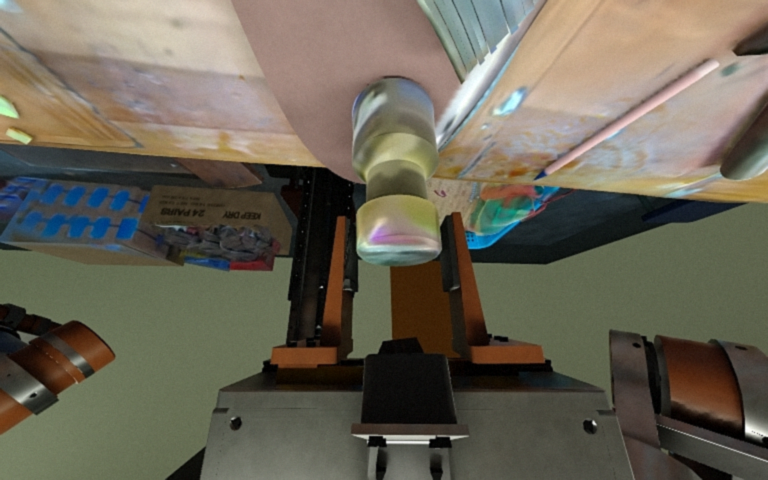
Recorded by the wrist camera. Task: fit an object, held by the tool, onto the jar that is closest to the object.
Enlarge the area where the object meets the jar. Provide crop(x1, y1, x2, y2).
crop(330, 150, 470, 290)
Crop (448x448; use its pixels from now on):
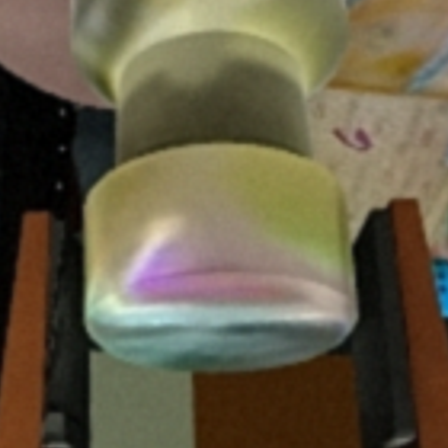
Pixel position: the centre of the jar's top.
(215, 188)
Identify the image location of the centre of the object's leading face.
(215, 217)
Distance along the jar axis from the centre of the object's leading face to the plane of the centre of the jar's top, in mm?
9.1 mm
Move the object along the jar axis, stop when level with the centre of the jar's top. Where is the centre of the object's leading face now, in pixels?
(213, 174)
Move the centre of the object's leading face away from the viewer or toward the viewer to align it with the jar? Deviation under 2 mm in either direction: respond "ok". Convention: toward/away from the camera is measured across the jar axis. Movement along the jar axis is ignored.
Away
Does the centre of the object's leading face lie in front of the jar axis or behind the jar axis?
In front
